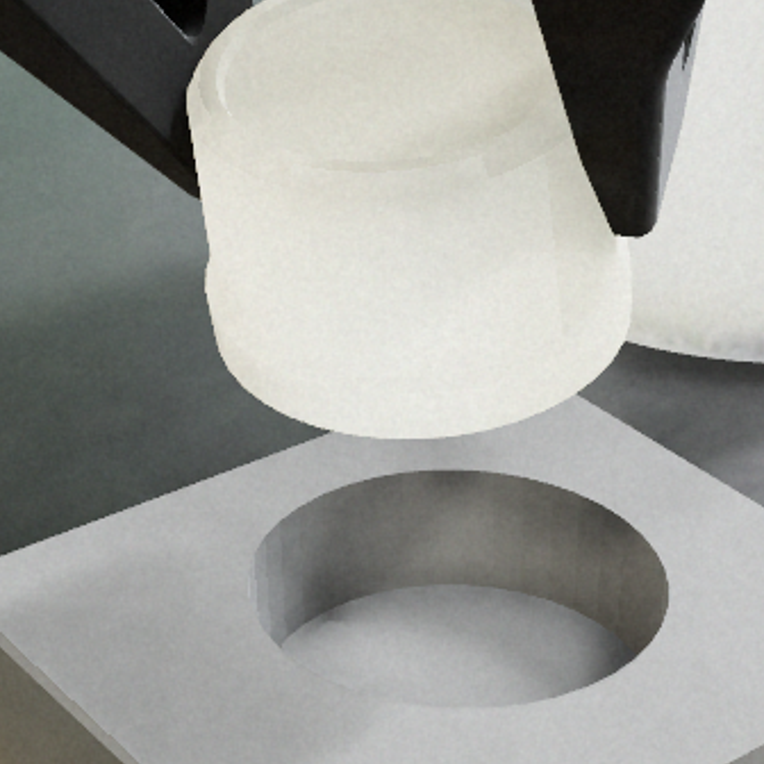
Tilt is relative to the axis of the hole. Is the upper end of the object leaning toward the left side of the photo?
Yes
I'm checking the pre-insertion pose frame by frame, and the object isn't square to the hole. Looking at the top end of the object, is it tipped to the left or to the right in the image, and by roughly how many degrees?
To the left, about 6°
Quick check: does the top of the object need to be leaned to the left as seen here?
No.
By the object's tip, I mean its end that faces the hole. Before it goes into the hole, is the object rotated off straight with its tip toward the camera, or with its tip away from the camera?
It's rotated with its tip away from the camera.
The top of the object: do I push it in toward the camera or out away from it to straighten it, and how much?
Out away from the camera, 9 degrees
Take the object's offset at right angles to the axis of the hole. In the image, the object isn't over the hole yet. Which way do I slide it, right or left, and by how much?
Right, 3.6 mm
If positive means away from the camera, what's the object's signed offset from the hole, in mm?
+2.0 mm
